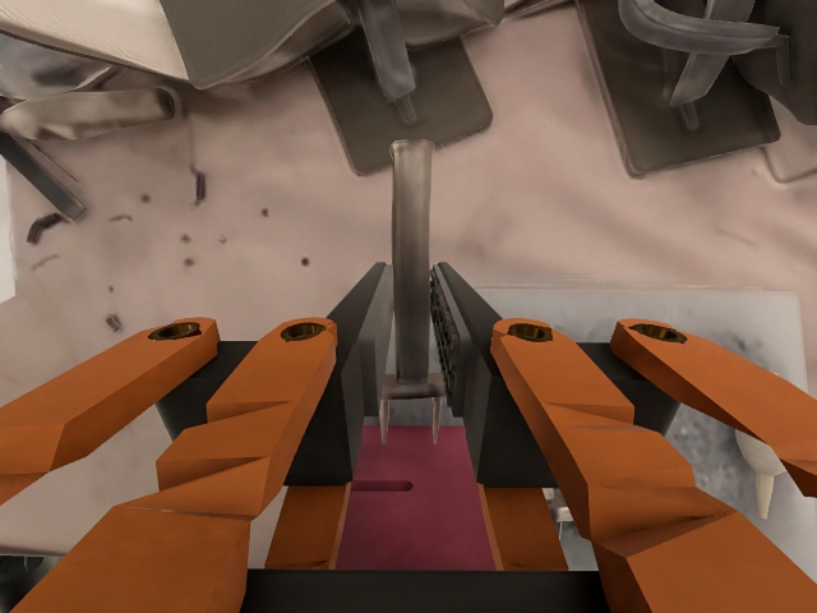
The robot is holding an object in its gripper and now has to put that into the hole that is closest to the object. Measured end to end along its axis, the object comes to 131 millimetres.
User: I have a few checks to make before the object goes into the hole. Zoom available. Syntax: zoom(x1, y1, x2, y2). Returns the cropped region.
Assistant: zoom(270, 250, 580, 560)
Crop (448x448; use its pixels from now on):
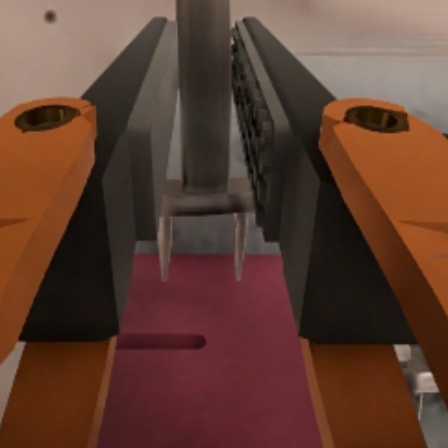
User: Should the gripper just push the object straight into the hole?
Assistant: No. Tilt the object's rear end 14.9 degrees away from the camera, pivoting on its leading end. Shift the object 15 mm left and 16 mm toward the camera. Then slide it straight in.
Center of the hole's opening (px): [152, 341]
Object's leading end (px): [201, 280]
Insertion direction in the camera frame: [0.00, 1.00, -0.07]
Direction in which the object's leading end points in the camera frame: [0.00, 0.98, 0.19]
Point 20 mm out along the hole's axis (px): [153, 269]
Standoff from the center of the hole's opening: 10 mm
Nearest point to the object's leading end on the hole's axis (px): [153, 306]
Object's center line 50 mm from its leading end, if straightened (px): [201, 128]
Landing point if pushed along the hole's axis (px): [200, 310]
